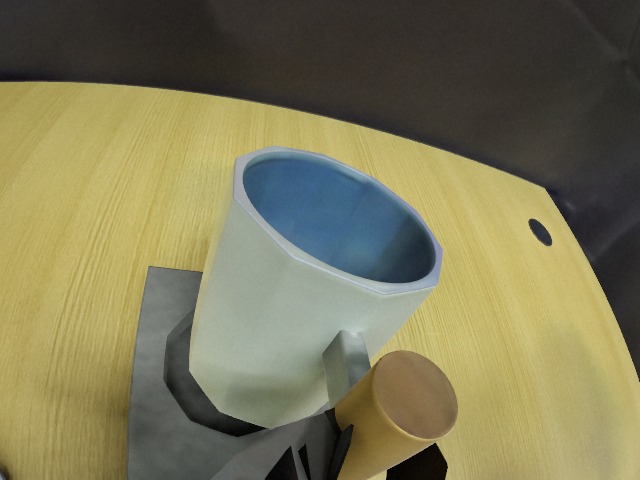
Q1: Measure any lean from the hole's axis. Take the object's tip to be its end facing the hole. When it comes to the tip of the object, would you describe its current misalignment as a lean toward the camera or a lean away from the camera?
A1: Toward
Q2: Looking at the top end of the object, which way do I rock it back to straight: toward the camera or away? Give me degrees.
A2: Toward the camera, 15°
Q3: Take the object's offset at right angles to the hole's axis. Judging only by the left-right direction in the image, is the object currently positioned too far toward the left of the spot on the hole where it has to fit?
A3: No
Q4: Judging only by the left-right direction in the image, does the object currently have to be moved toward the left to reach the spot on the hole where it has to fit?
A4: Yes
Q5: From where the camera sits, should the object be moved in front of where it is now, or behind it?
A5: in front
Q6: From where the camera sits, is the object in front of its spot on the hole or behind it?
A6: behind
